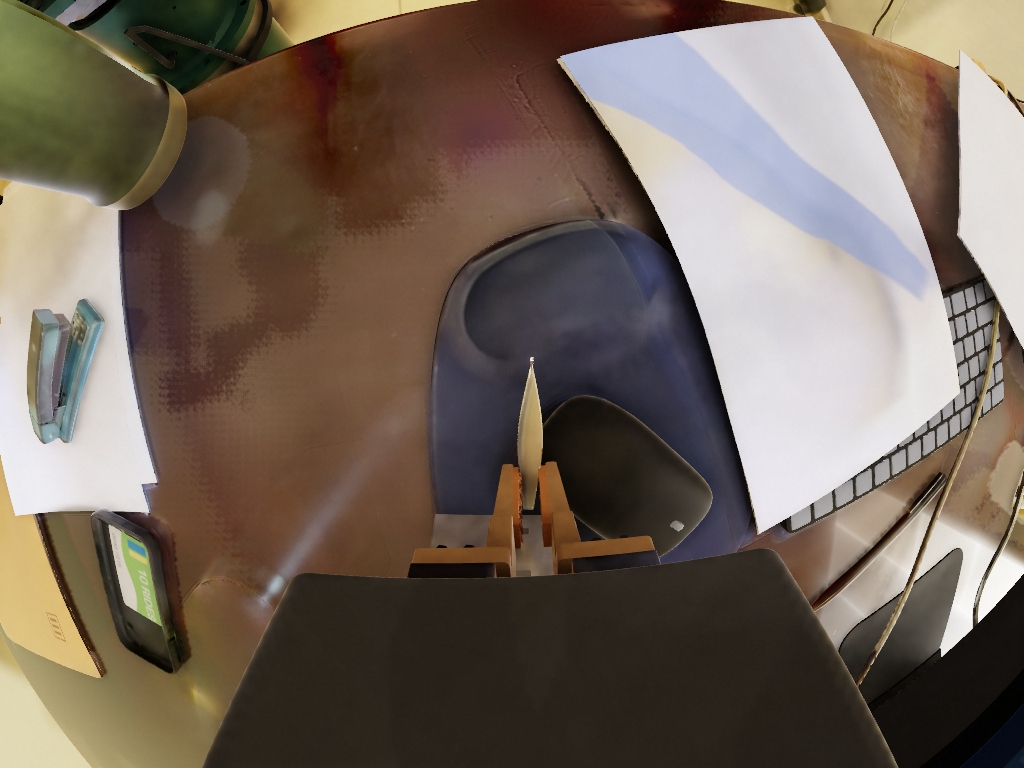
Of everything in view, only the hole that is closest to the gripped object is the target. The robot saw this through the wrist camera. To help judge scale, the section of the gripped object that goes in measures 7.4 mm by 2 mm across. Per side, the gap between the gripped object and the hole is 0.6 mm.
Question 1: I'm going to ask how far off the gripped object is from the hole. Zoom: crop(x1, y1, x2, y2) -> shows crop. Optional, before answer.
crop(460, 440, 580, 560)
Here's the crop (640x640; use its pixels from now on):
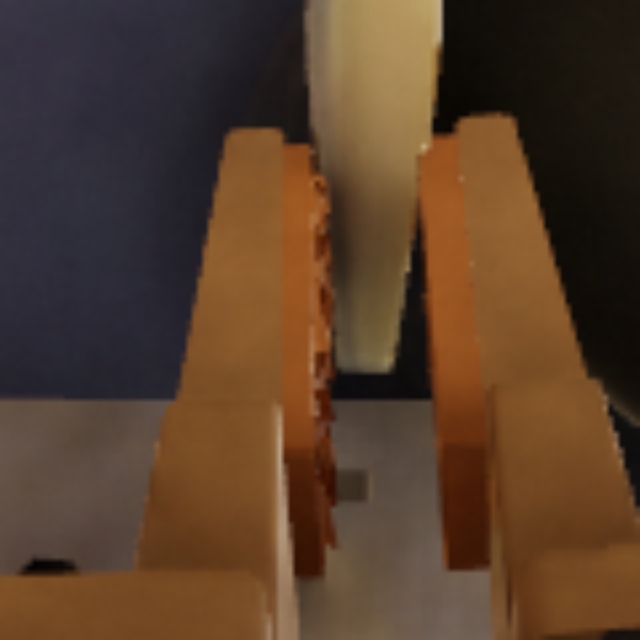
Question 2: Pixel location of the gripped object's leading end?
(364, 364)
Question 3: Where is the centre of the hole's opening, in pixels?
(320, 486)
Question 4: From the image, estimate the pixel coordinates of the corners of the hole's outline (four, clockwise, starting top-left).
(268, 471), (372, 470), (373, 502), (268, 502)
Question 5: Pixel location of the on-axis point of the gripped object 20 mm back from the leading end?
(370, 168)
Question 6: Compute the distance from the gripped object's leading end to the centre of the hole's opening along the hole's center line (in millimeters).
14
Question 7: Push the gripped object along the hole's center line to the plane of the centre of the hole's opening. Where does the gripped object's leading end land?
(362, 467)
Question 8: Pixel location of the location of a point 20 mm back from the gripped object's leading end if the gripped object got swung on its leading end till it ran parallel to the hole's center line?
(368, 194)
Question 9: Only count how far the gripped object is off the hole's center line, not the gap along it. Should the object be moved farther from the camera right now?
No
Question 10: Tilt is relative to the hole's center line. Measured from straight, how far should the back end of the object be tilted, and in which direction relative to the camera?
8°, toward the camera
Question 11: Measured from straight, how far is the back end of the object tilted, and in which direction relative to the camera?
8°, away from the camera
